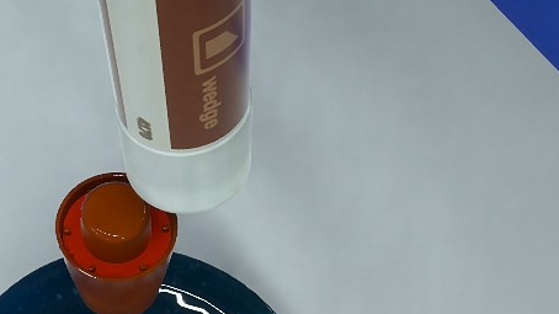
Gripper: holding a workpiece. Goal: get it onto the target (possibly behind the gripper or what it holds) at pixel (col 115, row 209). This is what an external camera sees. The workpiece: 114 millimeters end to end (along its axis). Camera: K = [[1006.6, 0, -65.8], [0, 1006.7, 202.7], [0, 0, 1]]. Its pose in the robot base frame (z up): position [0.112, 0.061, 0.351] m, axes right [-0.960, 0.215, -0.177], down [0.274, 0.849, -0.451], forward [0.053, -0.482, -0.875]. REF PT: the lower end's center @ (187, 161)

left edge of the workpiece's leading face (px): (125, 163)
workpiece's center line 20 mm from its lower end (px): (180, 82)
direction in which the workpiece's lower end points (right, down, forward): [0.25, 0.49, 0.84]
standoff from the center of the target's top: 3.4 mm
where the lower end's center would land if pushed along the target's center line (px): (186, 172)
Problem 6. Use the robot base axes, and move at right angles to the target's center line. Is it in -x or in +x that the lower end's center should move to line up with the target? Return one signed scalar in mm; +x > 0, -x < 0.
11.9
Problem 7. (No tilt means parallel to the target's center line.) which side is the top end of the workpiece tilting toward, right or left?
left
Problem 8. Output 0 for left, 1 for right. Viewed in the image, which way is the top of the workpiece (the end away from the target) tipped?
0
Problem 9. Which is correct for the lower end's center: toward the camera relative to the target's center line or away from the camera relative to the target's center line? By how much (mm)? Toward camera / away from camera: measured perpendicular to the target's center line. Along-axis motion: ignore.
6.4 mm away
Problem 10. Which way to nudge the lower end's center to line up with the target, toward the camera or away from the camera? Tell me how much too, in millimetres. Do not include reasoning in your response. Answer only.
6.4 mm toward
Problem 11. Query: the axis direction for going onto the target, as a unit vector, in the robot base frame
[0.00, 0.00, -1.00]
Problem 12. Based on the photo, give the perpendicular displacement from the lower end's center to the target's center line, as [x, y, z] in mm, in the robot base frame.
[11.9, 2.6, 0.0]
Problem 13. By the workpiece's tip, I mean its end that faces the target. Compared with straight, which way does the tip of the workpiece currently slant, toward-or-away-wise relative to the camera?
Toward the camera
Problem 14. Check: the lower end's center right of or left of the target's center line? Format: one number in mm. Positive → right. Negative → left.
10.4
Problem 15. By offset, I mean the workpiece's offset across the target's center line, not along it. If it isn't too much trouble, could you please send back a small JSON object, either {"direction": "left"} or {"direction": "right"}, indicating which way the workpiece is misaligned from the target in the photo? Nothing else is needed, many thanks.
{"direction": "right"}
